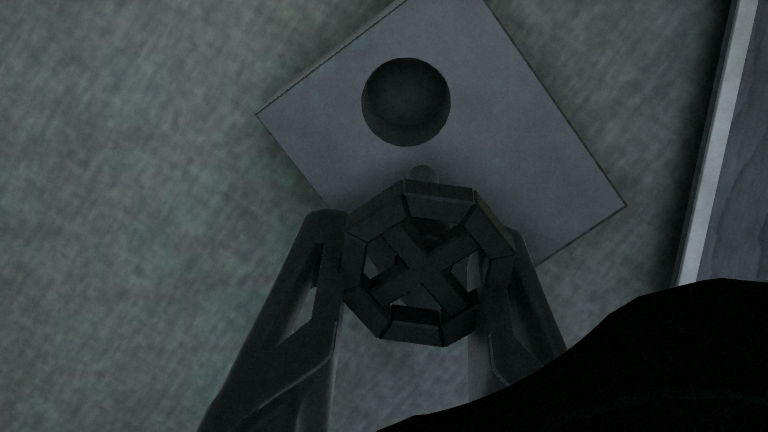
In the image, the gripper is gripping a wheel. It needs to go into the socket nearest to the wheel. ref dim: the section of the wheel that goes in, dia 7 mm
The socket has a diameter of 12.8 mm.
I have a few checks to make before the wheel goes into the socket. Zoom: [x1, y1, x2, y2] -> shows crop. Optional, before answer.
[200, 0, 560, 360]
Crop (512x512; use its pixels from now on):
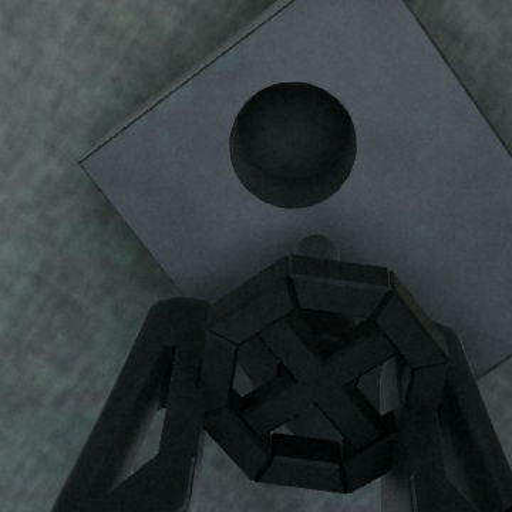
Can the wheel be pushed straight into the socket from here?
No. Swing the wheel's back end 12° up in the image, pivoting on its leading end. Move the wheel 2.5 mm left and 9.5 mm up in the image. Then push it straight in.
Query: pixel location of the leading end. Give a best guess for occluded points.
(316, 245)
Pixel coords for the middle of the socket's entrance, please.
(292, 146)
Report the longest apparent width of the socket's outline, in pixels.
128
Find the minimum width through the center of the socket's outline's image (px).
126
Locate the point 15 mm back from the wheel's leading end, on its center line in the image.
(318, 315)
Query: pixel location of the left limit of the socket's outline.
(229, 145)
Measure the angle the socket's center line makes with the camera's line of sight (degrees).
9
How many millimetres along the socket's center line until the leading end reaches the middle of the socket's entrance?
Can't tell exactly when looking along the axis: probably 0 to 6 mm. A look from the side would help.
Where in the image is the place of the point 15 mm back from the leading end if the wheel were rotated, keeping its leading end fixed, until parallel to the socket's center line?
(318, 284)
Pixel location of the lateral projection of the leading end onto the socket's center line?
(292, 150)
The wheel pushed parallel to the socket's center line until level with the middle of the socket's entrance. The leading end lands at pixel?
(316, 238)
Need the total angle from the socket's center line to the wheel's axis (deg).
12
